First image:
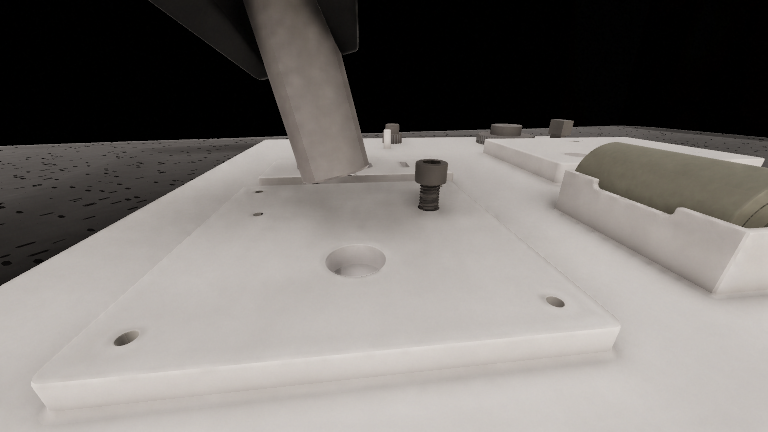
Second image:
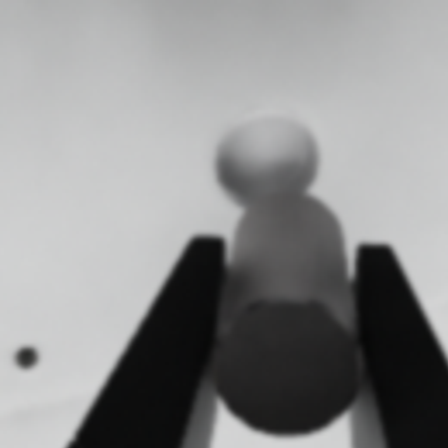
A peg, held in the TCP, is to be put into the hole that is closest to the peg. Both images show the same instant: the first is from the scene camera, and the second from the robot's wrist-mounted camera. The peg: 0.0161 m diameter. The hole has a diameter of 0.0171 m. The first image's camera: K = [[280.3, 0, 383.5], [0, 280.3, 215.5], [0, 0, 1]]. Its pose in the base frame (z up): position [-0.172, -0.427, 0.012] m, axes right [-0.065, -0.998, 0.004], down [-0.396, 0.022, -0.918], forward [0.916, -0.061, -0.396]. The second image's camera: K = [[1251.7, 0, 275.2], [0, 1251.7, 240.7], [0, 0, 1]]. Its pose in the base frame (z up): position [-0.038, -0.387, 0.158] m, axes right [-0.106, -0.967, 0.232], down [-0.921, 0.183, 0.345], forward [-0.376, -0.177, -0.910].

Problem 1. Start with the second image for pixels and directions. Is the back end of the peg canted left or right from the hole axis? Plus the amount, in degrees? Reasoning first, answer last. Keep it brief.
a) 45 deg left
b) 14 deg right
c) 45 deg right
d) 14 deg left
Leading end at [288, 244]
30 mm back along its center line: [288, 311]
If it were straight, that would be at [347, 329]
The difference has a component of 58.2 px left
At about 7.98 px/mm, that's 58.2 / 7.98 = 7.3 mm
Its back end leans asin(7.3 / 30) = 14° that way, so its leading end points right
Answer: d
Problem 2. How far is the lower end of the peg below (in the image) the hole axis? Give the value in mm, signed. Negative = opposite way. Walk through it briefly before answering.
Leading end at [288, 244], hole at [267, 161]
Gap along the axis ≈ 26.1 mm
Pushed straight in, it lands at [249, 189]
Its miss has a component of 26.0 px down in the image
Scale that way ≈ 5.86 px/mm
Offset = 26.0 / 5.86 = 4.4 mm
Answer: 4.4
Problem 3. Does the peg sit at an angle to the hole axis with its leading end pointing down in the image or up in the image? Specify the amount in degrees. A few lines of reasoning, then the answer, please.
Leading end at [288, 244]
30 mm back along its center line: [288, 311]
If it were straight, that would be at [347, 329]
The difference has a component of 20.9 px up in the image
At about 7.51 px/mm, that's 20.9 / 7.51 = 2.8 mm
Its back end leans asin(2.8 / 30) = 5° that way, so its leading end points down in the image
Answer: 5 deg down
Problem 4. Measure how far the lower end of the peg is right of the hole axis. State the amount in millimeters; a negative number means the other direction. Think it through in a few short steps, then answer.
Leading end at [288, 244], hole at [267, 161]
Gap along the axis ≈ 26.1 mm
Pushed straight in, it lands at [249, 189]
Its miss has a component of 18.2 px left
Scale that way ≈ 6.01 px/mm
Offset = 18.2 / 6.01 = 3.0 mm
Answer: -3.0
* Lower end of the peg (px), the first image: [336, 174]
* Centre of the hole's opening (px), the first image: [355, 258]
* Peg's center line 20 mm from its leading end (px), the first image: [311, 85]
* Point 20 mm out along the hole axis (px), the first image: [353, 193]
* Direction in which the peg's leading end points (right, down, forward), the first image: [0.23, 0.93, 0.29]
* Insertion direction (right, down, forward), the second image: [-0.23, -0.34, 0.91]
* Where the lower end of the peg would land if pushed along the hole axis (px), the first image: [342, 267]
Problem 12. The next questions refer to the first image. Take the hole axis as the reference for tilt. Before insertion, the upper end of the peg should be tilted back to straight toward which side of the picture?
Right
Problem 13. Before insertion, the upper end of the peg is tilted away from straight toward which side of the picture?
Left
